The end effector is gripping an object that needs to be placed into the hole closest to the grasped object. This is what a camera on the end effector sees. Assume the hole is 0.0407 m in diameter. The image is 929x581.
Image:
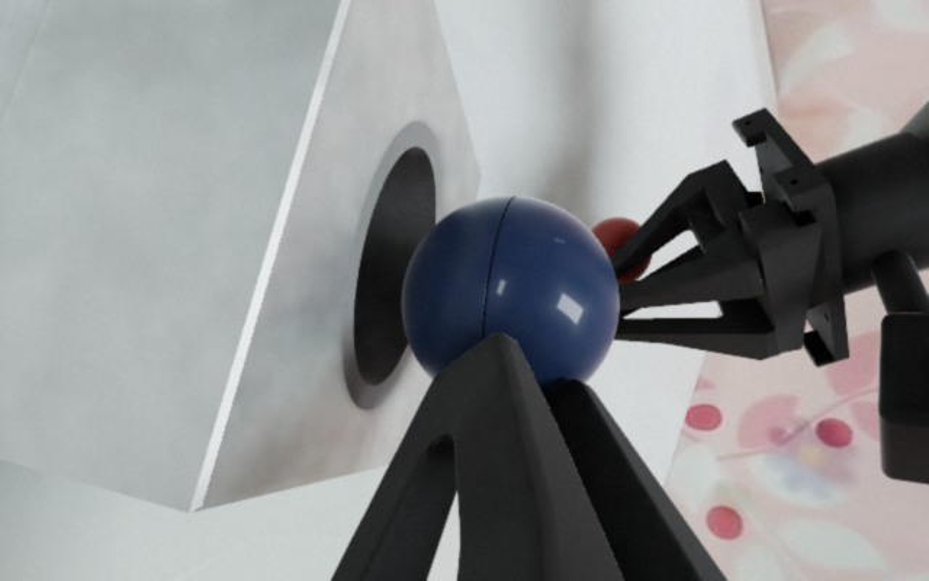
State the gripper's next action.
Swing the object's rear end 5° toward the bottom of the picture and 5° further from the camera, pivoting on its leading end. Move the object 3.9 mm toward the top of the picture. Then guide it straight in.

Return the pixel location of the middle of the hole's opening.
[401, 267]

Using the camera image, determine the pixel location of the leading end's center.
[408, 292]

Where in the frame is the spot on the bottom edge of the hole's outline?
[377, 385]

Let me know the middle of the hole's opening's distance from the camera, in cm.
10.6 cm

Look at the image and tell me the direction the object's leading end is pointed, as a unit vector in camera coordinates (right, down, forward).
[-0.96, -0.10, 0.26]
